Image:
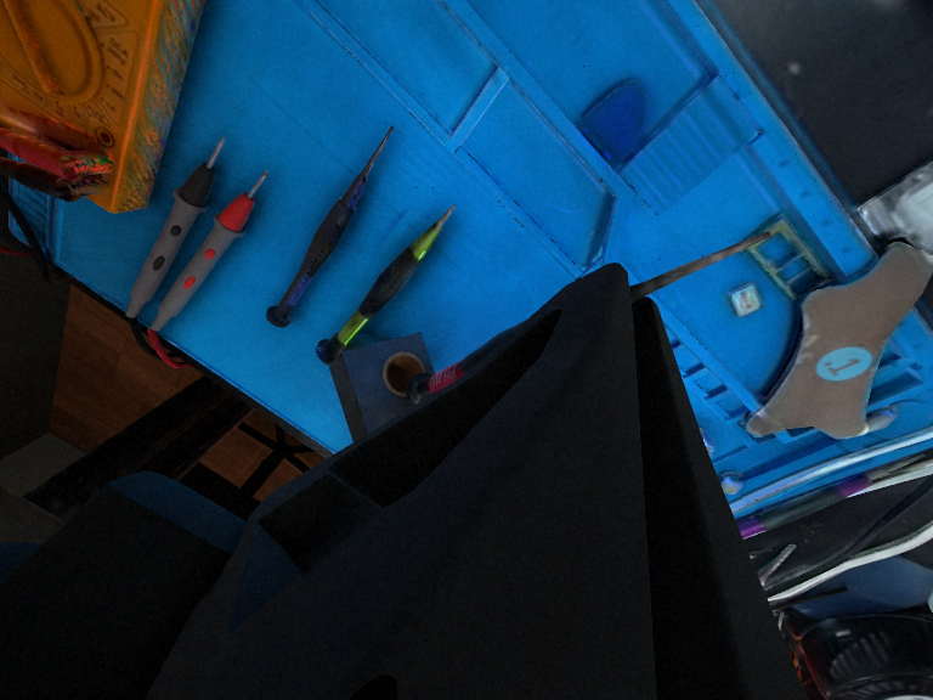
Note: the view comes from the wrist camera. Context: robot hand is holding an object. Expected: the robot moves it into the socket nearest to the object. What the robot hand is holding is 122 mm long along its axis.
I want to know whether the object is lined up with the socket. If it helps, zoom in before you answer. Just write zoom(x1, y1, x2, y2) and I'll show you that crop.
zoom(340, 310, 490, 460)
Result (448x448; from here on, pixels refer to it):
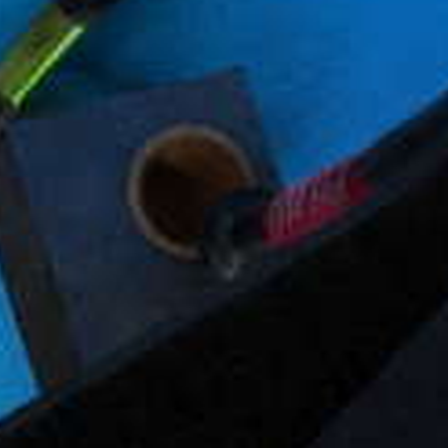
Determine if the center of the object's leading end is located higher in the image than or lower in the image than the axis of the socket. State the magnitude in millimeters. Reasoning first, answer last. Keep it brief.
Leading end at x=239, y=242, socket at x=195, y=190
Gap along the axis ≈ 3.6 mm
Pushed straight in, it lands at x=230, y=245
Its miss has a component of 64.5 px down in the image
Scale that way ≈ 6.73 px/mm
Offset = 64.5 / 6.73 = 9.6 mm
Answer: 9.6 mm lower
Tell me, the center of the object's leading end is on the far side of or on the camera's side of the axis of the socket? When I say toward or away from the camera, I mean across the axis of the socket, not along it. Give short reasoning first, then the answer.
Leading end at x=239, y=242, socket at x=195, y=190
Gap along the axis ≈ 3.6 mm
Pushed straight in, it lands at x=230, y=245
Its miss has a component of 11.6 px away from the camera
Scale that way ≈ 6.44 px/mm
Offset = 11.6 / 6.44 = 1.8 mm
Answer: far side
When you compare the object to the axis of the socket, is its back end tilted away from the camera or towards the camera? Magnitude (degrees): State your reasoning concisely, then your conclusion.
Leading end at x=239, y=242
30 mm back along its center line: x=343, y=196
If it were straight, that would be at x=328, y=213
The difference has a component of 20.5 px away from the camera
At about 7.38 px/mm, that's 20.5 / 7.38 = 2.8 mm
Its back end leans asin(2.8 / 30) = 5° that way, so its leading end points towards the camera
Answer: 5 degrees away
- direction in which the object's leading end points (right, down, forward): [-0.53, 0.29, 0.80]
